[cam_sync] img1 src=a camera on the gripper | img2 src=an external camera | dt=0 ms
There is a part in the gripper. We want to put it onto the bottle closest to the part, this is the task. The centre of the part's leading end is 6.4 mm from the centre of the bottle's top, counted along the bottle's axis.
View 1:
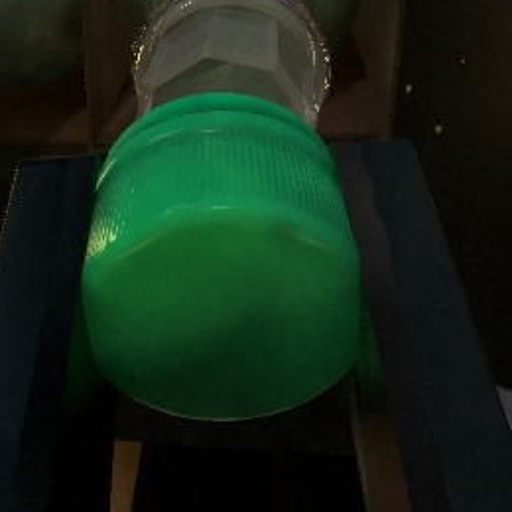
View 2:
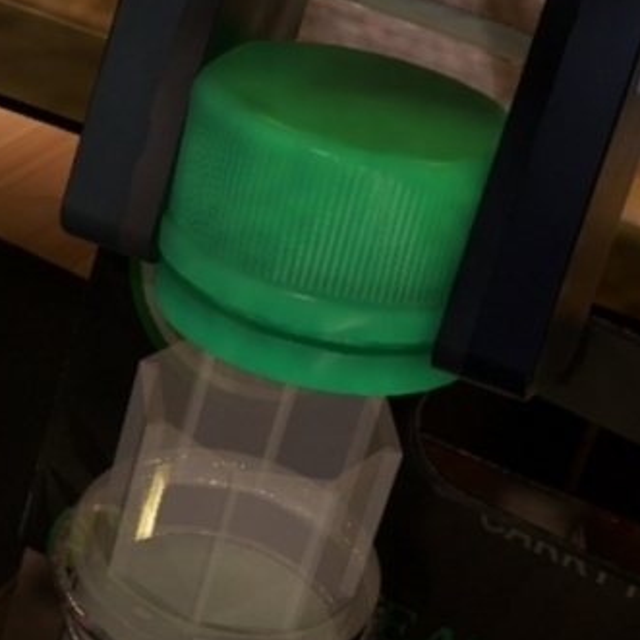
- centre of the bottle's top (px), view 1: x=222, y=132
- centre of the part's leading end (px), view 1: x=218, y=195
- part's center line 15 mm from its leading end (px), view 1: x=223, y=301
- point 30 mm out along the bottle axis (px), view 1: x=199, y=322
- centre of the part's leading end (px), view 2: x=317, y=317
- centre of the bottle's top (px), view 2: x=271, y=407
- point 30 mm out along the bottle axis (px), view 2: x=377, y=57
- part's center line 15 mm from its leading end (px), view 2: x=359, y=136
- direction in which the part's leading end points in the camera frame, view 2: [-0.25, 0.89, 0.38]
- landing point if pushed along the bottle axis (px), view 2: x=296, y=385
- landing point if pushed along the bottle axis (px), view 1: x=221, y=165
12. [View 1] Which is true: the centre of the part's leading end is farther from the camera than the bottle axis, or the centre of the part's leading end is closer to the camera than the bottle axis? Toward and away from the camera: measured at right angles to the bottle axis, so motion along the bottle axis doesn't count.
farther
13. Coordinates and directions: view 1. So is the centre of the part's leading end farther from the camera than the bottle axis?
yes
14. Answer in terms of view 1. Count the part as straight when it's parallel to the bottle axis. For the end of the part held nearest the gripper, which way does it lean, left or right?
right
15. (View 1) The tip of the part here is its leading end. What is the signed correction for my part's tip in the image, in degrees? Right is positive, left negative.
6°
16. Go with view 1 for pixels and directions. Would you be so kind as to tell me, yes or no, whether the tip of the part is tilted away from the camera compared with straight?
No
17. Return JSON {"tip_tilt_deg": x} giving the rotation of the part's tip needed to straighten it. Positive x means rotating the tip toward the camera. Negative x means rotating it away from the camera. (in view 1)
{"tip_tilt_deg": -4}
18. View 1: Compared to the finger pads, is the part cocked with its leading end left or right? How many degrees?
left, 1°
